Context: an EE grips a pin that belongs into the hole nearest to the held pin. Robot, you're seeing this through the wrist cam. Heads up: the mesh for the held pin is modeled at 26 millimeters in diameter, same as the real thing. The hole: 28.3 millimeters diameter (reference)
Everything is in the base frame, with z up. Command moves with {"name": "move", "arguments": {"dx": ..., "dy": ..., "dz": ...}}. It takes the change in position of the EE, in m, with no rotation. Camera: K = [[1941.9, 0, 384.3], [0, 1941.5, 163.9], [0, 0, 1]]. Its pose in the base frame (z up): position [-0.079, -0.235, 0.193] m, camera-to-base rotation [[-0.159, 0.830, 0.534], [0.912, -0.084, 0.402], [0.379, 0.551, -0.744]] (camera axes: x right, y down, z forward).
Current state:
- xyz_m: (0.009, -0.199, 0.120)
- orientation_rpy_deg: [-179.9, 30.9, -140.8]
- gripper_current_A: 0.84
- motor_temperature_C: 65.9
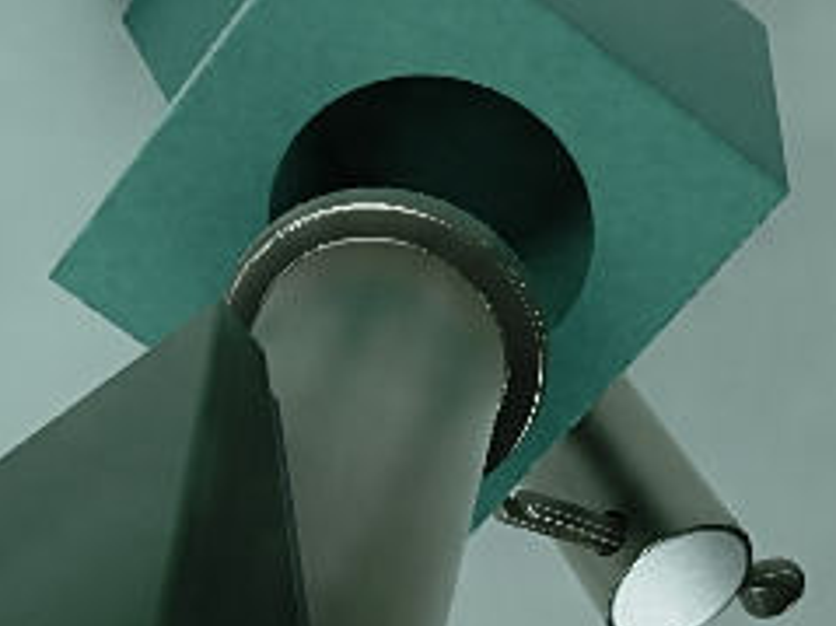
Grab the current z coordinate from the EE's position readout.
0.120 m
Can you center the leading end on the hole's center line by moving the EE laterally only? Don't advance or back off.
{"name": "move", "arguments": {"dx": -0.002, "dy": 0.001, "dz": 0.000}}
